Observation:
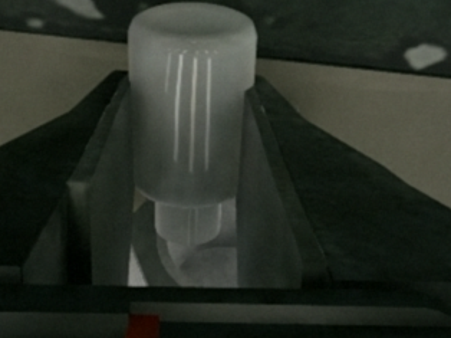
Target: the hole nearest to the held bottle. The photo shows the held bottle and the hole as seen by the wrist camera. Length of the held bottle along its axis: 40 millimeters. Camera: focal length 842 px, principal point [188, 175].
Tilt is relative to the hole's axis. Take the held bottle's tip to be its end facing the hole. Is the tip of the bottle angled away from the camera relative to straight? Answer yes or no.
no
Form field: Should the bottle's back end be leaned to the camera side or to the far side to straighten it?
The back end should be leaned 26° to the camera side.
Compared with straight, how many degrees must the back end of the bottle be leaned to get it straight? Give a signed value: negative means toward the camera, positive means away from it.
-26°
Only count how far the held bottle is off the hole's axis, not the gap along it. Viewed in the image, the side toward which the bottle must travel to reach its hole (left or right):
Right
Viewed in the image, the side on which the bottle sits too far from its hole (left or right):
Left
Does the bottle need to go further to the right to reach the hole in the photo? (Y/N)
Y
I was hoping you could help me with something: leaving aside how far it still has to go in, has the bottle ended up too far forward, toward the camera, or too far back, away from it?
forward
